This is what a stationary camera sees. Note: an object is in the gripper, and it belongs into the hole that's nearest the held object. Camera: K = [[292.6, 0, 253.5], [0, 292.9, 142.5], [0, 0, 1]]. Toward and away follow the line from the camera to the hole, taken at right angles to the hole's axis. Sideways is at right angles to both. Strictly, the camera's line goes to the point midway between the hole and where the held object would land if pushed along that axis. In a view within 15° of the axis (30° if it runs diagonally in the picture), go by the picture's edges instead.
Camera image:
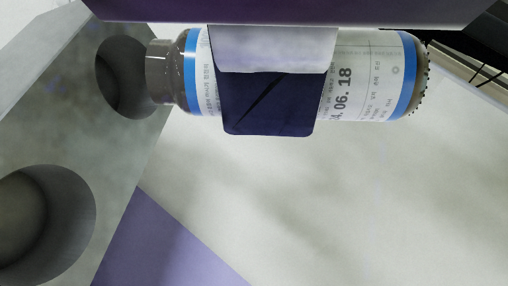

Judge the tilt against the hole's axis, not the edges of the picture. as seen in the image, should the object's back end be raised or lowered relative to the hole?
it should be raised.
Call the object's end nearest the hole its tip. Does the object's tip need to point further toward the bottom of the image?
Yes
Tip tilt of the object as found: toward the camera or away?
As found, the tip is tilted 18° toward the camera.
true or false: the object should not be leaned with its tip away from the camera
false
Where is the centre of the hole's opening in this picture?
(132, 77)
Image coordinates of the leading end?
(158, 72)
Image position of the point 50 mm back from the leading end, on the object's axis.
(335, 76)
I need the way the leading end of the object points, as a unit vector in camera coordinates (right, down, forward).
[-1.00, -0.03, 0.05]
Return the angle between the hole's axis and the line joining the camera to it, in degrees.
46°
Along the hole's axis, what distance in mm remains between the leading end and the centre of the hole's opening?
10 mm
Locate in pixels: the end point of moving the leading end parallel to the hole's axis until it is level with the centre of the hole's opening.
(132, 77)
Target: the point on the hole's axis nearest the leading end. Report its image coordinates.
(158, 72)
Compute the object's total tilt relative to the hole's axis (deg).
22°
